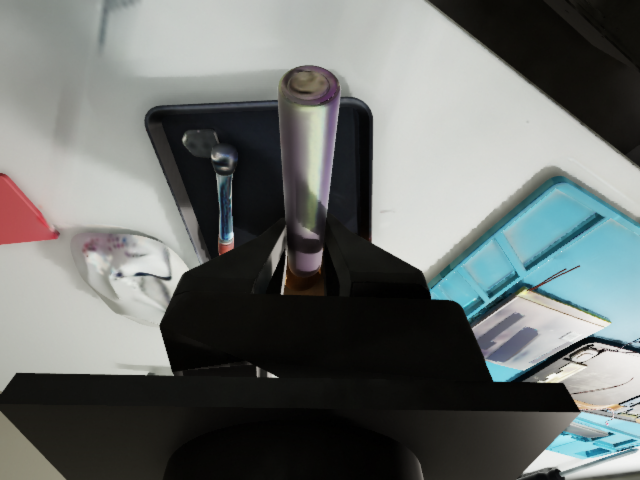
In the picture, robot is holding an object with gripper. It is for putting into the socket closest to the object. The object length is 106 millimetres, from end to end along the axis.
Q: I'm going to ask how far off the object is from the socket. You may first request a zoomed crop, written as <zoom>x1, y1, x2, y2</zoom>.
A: <zoom>250, 180, 390, 320</zoom>
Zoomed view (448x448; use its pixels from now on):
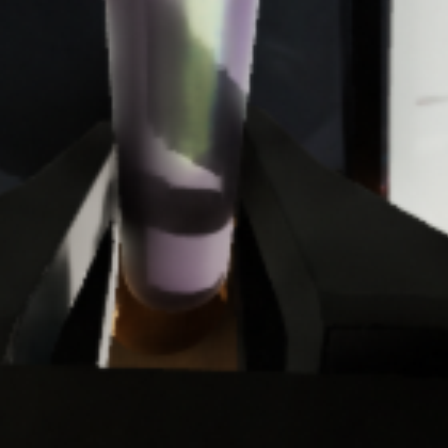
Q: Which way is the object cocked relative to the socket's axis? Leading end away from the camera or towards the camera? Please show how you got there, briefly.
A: If it were straight, the object would be seen about 30° from end-on
It's seen about 26° from end-on
Its rear end leans 30 - 26 = 4° towards the camera, so its leading end points away from the camera
Answer: away
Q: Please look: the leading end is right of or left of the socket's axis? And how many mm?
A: 3.0 mm right
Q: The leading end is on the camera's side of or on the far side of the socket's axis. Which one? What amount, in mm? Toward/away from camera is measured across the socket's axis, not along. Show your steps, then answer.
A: Leading end at (173, 264), socket at (162, 296)
Gap along the axis ≈ 4.6 mm
Pushed straight in, it lands at (176, 278)
Its miss has a component of 14.5 px away from the camera
Scale that way ≈ 5.33 px/mm
Offset = 14.5 / 5.33 = 2.7 mm
Answer: 2.7 mm to the far side
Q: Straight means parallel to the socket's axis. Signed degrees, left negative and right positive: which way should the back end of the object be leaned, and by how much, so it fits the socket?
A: -6°
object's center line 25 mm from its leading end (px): (175, 186)
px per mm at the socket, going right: 6.1
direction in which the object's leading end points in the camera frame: [-0.05, 0.50, 0.86]
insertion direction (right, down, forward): [0.07, 0.54, 0.84]
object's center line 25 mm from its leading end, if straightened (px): (155, 179)
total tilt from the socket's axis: 7 degrees
